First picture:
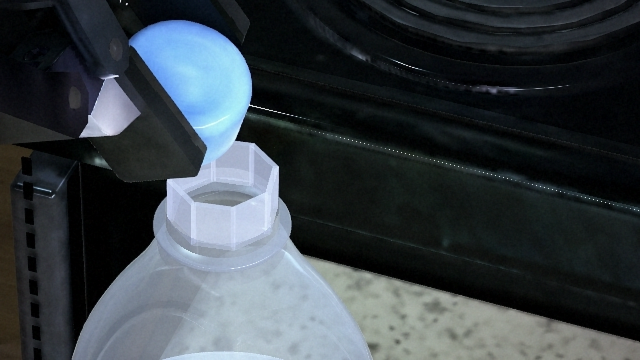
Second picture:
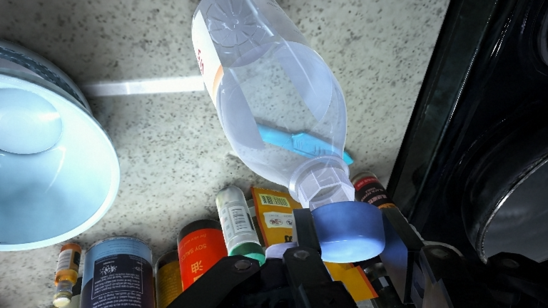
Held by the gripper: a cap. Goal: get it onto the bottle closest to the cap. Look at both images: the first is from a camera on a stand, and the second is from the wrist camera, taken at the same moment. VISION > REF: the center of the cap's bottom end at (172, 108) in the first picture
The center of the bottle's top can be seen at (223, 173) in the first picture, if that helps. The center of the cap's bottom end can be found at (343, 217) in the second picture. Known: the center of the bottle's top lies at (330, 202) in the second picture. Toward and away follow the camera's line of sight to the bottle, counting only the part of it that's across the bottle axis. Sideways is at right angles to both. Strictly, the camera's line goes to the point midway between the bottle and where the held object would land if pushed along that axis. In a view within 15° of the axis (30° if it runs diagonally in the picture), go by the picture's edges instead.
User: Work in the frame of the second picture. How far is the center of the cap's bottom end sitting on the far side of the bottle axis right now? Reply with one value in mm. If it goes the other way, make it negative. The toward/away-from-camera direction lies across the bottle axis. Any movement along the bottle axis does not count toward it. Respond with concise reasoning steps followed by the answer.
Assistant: The second picture: leading end at (343, 217), bottle at (330, 202)
The first picture: leading end at (172, 108), bottle at (223, 173)
Let g be the gap along the axis, d the offset away from the second picture's camera, and s the offset to the right in the second picture
s ≈ 1.9 mm
In the second picture it looks 8.0 mm out along the axis: 0.78 g + 0.63 d = 8.0
In the first picture it looks -11.6 mm across the axis (right is positive): 0.99 d - 0.14 s = -11.6
Solving: g = 19.5 mm, d = -11.4 mm
Answer: -11.4
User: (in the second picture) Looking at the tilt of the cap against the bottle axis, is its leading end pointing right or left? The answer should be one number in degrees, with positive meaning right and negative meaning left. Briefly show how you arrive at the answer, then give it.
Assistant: Leading end at (343, 217)
10 mm back along its center line: (346, 239)
If it were straight, that would be at (353, 235)
The difference has a component of 8.5 px left
At about 2.44 px/mm, that's 8.5 / 2.44 = 3.5 mm
Its back end leans asin(3.5 / 10) = 20° that way, so its leading end points right
Answer: 20
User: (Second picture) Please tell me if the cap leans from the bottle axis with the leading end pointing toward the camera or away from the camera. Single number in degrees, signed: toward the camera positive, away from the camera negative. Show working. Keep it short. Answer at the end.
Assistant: If it were straight, the cap would be seen about 54° from end-on
It's seen about 66° from end-on
Its back end leans 66 - 54 = 12° away from the camera, so its leading end points toward the camera
Answer: 12
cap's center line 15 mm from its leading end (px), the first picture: (186, 74)
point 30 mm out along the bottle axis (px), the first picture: (223, 74)
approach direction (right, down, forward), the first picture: [-0.02, 0.76, 0.65]
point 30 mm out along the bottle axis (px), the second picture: (356, 251)
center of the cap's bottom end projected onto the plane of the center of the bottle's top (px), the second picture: (326, 186)
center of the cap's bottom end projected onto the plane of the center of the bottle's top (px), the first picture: (173, 173)
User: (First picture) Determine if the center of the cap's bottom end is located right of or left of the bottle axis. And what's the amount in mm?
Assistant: left, 11.6 mm
